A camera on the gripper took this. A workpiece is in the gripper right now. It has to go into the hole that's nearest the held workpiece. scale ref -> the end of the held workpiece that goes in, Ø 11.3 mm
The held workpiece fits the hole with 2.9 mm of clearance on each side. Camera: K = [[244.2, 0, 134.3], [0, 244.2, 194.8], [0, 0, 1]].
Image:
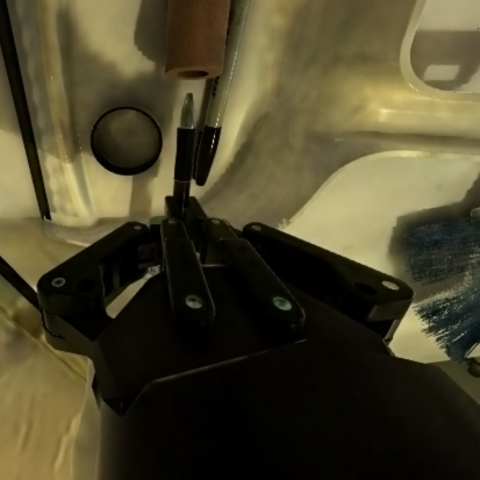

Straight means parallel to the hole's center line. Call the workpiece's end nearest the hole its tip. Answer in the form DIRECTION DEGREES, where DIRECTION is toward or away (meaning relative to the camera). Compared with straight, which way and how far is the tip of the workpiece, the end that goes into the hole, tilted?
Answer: toward 7.7
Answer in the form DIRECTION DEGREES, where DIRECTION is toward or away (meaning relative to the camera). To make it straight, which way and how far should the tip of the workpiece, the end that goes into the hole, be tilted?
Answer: away 7.7
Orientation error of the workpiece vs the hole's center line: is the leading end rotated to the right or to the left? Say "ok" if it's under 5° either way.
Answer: ok
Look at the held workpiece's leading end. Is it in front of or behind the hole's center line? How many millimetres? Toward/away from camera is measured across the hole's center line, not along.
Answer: Hard to tell from this view: somewhere between 7 mm in front and 5 mm behind. A closer look or another angle would help.
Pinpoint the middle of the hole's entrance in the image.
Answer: [192, 74]
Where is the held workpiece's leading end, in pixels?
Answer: [189, 92]
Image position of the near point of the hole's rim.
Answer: [193, 70]
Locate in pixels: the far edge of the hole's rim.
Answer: [192, 77]
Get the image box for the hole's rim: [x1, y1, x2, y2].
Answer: [177, 70, 208, 77]
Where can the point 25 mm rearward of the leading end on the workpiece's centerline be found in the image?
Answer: [186, 137]
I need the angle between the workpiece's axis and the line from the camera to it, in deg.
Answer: 89.3
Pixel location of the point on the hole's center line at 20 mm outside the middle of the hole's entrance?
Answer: [189, 112]
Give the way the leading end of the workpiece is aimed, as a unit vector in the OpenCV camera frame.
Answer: [0.00, -0.93, -0.37]
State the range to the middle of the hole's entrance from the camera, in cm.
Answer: 15.3 cm
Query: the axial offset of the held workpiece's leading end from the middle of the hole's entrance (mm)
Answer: 9
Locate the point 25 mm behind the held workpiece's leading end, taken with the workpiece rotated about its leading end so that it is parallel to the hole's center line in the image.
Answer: [185, 138]
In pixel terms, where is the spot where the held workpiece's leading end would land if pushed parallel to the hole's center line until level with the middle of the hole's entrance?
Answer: [191, 75]
